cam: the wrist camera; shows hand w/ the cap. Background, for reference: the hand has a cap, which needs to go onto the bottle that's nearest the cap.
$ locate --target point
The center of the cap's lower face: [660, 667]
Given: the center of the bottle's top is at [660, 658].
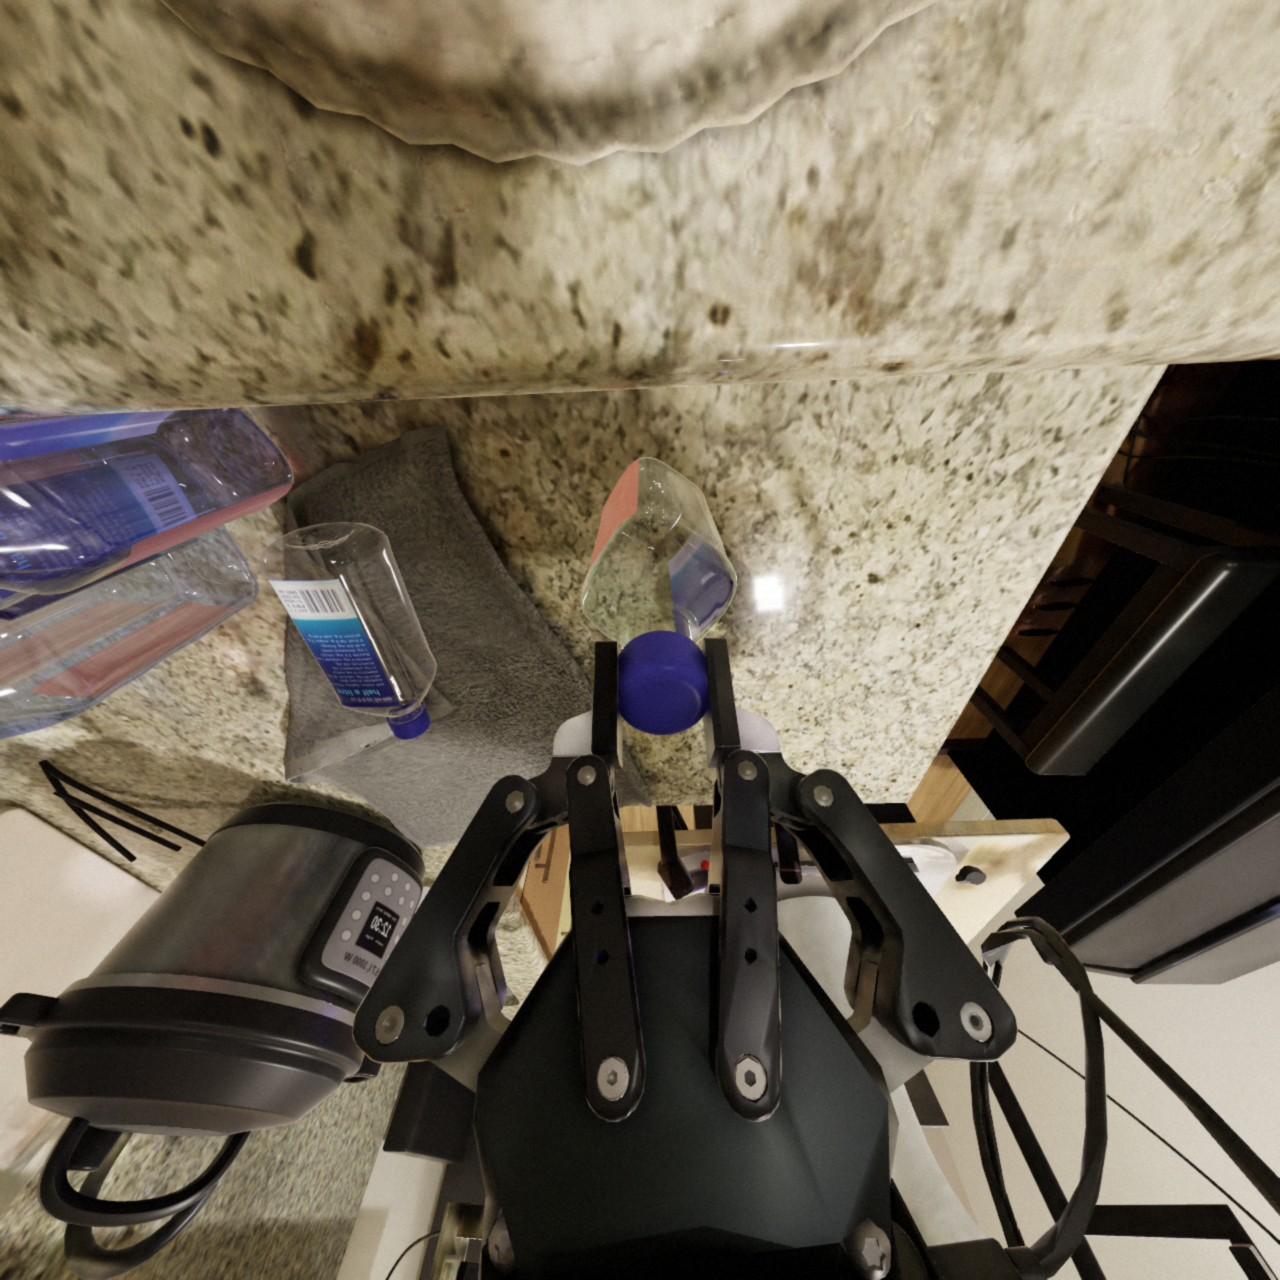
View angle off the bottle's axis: 38 degrees
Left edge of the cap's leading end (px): [616, 670]
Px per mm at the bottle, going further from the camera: 2.2
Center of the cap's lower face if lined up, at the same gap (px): [661, 668]
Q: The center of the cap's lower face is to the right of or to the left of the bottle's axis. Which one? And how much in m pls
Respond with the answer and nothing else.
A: 0.000 m
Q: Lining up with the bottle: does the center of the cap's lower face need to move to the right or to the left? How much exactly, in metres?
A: 0.000 m
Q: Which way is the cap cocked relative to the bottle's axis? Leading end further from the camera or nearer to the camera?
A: Further
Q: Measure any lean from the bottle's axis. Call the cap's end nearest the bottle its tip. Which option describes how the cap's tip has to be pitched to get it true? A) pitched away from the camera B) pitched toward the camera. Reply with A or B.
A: B
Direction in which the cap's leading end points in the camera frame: [0.01, -0.53, 0.85]
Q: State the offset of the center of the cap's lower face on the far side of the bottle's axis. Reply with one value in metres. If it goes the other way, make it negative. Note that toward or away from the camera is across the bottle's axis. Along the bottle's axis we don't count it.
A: 0.000
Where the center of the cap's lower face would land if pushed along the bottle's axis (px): [660, 658]
